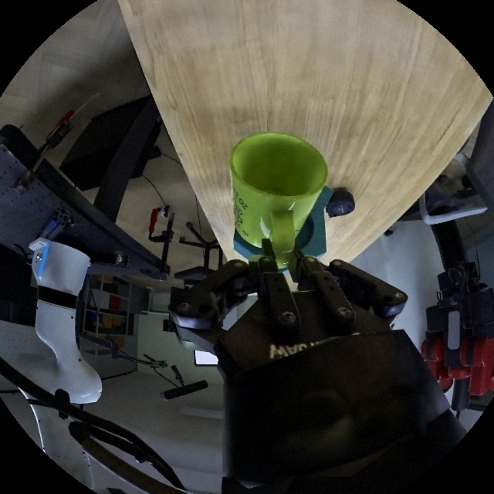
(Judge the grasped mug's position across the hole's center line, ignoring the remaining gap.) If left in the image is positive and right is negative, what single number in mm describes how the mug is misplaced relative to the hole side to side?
+19.8 mm
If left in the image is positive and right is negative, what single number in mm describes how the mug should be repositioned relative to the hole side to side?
-19.8 mm
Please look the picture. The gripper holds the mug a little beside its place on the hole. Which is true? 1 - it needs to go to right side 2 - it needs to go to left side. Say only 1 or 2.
1
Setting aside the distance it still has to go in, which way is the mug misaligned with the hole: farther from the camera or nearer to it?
Nearer
